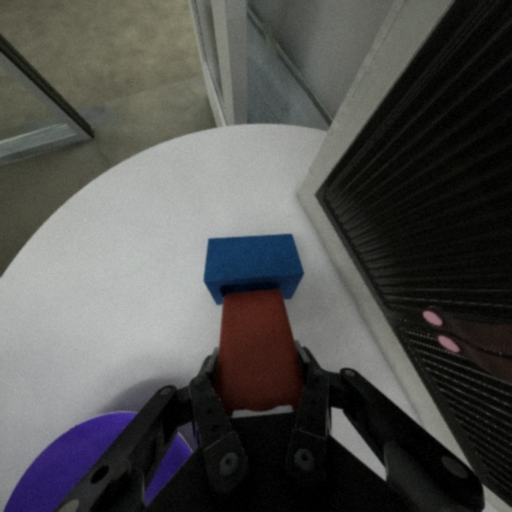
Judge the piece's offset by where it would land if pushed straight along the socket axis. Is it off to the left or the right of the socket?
right

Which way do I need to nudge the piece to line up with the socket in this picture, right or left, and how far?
Left, 2.2 mm

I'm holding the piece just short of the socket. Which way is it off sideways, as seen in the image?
Right.

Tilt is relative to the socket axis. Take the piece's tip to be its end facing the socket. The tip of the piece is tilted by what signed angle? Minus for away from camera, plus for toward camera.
-14°

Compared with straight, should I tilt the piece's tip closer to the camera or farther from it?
Closer to the camera.

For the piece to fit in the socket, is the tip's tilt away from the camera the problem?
Yes
